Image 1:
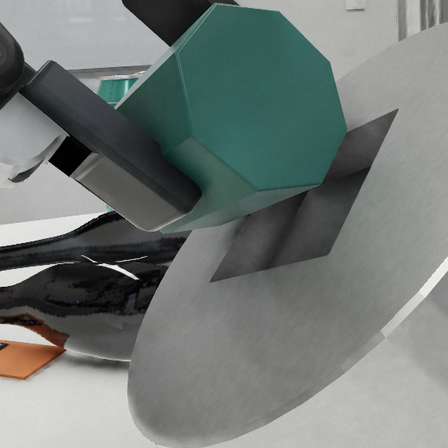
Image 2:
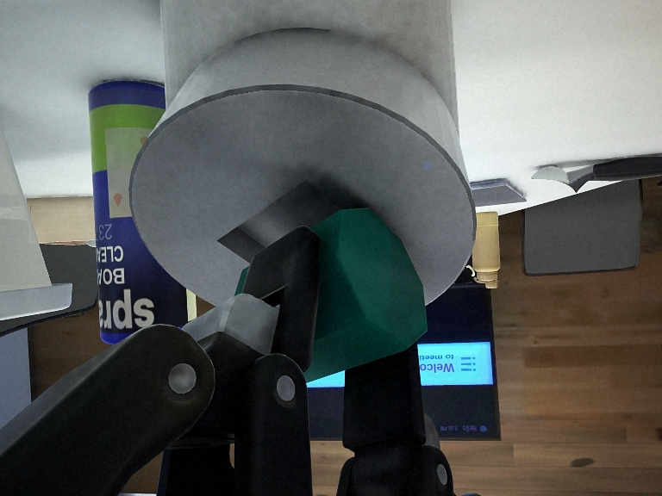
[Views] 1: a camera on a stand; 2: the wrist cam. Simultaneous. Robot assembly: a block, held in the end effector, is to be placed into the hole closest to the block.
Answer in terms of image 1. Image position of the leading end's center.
(279, 181)
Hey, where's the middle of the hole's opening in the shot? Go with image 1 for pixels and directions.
(299, 199)
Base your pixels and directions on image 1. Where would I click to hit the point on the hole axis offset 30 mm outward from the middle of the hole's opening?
(197, 103)
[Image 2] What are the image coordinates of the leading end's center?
(334, 251)
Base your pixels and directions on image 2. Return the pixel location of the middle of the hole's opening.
(301, 247)
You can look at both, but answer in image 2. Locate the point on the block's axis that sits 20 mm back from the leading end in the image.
(329, 301)
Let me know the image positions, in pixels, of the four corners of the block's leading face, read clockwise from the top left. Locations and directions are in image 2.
(271, 260), (366, 204), (404, 241), (309, 288)
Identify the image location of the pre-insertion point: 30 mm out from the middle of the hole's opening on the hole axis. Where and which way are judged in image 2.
(288, 326)
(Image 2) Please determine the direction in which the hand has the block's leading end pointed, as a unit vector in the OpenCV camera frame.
[0.09, -0.72, 0.69]
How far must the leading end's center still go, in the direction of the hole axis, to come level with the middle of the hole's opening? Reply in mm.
2.5 mm
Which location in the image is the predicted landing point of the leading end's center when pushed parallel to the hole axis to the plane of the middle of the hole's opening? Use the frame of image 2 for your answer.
(335, 245)
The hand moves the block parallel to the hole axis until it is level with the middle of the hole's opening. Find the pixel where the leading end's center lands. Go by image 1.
(286, 188)
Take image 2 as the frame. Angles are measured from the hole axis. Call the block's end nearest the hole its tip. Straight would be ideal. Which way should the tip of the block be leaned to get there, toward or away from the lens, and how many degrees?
Toward the lens, 2°
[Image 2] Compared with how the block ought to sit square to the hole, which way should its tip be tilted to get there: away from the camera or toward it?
Toward it
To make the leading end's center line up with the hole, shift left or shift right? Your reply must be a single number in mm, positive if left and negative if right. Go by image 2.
10.8
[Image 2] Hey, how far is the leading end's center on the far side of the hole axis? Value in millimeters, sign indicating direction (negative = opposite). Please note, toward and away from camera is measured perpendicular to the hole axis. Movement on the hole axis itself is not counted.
-2.7
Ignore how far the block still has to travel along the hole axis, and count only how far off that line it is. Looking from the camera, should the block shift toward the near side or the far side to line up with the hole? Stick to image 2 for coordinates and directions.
Far side
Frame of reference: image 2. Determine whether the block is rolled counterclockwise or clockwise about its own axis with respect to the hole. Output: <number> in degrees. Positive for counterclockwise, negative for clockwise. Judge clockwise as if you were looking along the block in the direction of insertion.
1
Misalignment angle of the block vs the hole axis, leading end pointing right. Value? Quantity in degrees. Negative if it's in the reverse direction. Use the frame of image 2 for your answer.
1
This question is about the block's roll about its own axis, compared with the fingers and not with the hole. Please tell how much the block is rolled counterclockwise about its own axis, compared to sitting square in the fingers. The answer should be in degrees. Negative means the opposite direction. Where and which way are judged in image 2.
1
